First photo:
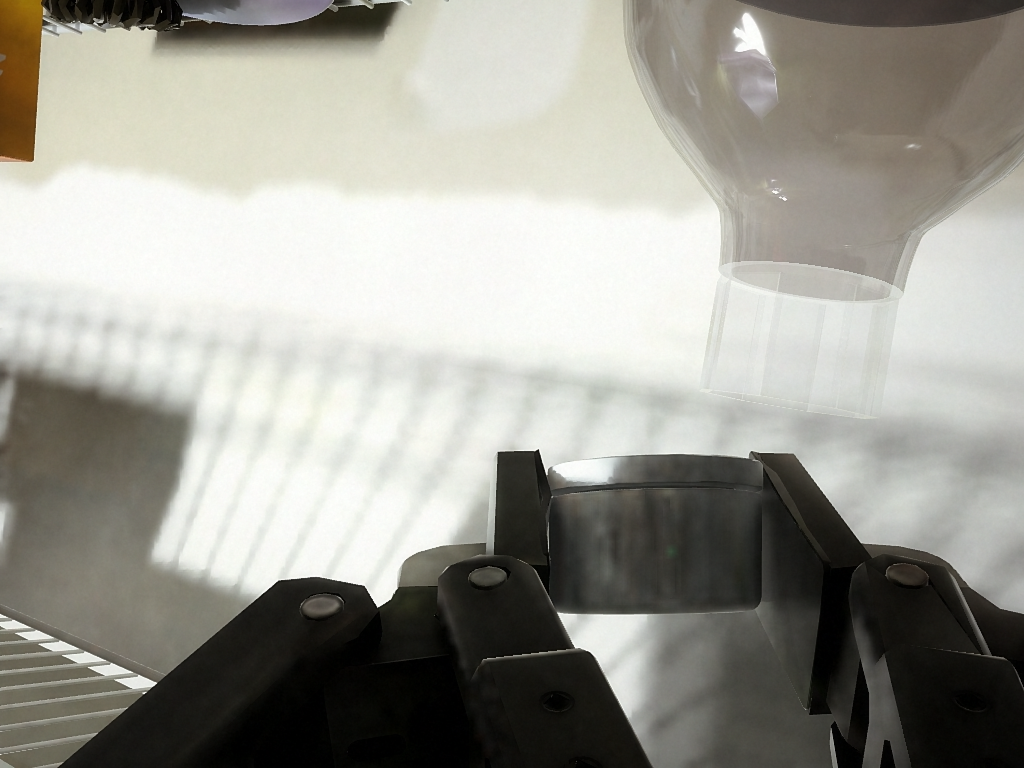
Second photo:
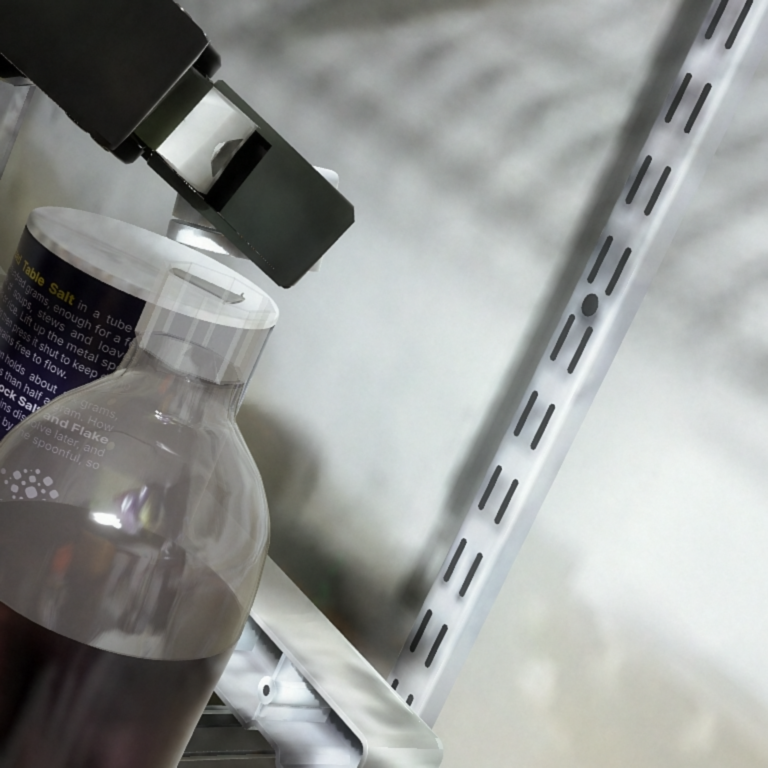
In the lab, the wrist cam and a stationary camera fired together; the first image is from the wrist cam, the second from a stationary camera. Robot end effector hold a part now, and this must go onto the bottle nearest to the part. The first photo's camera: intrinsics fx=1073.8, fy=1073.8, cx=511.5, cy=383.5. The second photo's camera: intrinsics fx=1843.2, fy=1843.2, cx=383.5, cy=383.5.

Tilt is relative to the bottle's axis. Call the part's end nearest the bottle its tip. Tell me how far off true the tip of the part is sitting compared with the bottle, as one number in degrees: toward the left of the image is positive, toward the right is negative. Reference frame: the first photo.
12.7°

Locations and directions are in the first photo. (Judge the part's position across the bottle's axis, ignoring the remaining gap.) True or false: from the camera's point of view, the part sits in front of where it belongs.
True

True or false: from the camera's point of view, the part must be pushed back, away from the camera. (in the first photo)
True

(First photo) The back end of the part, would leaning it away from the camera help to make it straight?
Yes

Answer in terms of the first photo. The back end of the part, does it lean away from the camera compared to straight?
No

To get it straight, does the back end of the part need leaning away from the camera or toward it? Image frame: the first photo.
Away from the camera

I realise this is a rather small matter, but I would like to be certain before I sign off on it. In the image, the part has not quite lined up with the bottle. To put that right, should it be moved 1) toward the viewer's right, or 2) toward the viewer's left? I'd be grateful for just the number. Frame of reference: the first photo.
1
